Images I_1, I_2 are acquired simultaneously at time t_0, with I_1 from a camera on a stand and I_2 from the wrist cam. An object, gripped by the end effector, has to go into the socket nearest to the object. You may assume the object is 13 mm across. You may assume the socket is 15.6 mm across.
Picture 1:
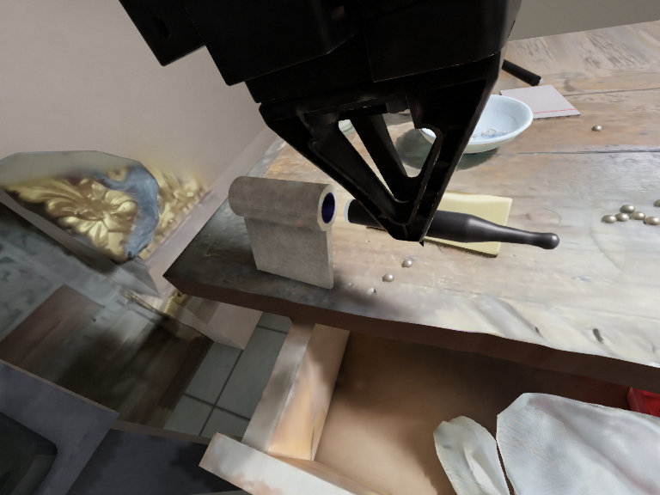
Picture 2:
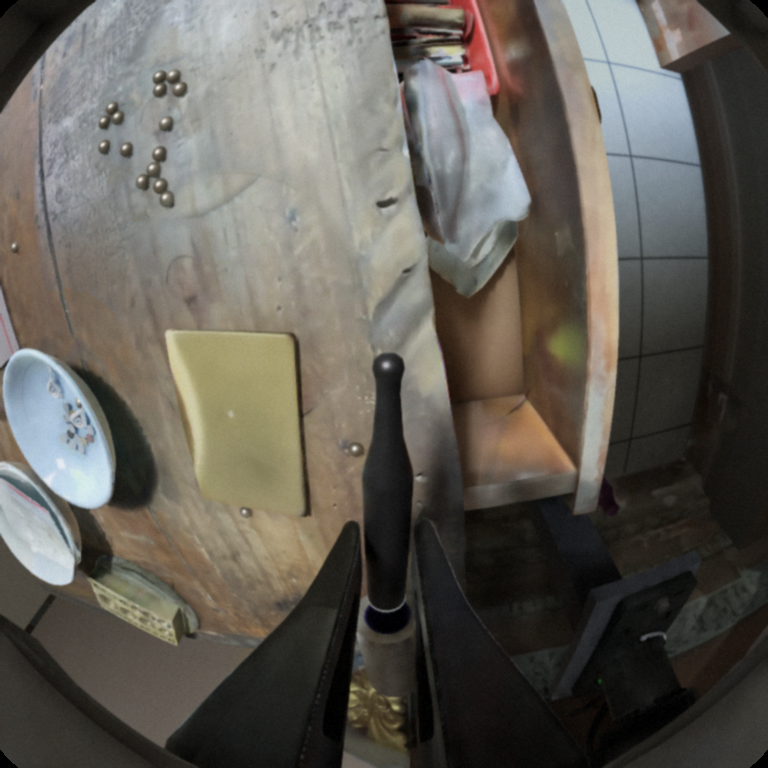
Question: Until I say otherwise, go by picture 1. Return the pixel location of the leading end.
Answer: [347, 210]
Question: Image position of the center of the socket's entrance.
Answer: [328, 208]
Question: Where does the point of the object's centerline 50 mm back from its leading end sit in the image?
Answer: [447, 225]
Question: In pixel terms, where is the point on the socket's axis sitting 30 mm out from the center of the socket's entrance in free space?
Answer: [381, 215]
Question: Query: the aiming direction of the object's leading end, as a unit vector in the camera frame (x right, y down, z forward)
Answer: [-0.86, -0.20, 0.47]
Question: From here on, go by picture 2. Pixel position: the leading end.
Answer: [386, 600]
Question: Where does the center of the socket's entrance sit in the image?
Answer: [387, 615]
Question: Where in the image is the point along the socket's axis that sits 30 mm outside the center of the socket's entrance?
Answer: [381, 566]
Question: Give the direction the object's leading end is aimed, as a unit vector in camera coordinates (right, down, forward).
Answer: [0.00, 0.91, 0.42]
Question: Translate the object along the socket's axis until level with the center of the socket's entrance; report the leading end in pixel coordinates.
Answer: [388, 616]
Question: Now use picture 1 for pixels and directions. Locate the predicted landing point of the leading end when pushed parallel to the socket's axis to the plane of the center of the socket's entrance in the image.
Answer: [328, 207]
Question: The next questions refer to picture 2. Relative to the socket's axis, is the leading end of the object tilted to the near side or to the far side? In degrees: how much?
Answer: Far side, 3°
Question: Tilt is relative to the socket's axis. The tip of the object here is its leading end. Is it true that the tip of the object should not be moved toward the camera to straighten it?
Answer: No
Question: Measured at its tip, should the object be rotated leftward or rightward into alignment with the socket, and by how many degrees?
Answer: Rightward, 4°
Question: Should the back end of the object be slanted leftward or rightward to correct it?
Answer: It should be slanted leftward.
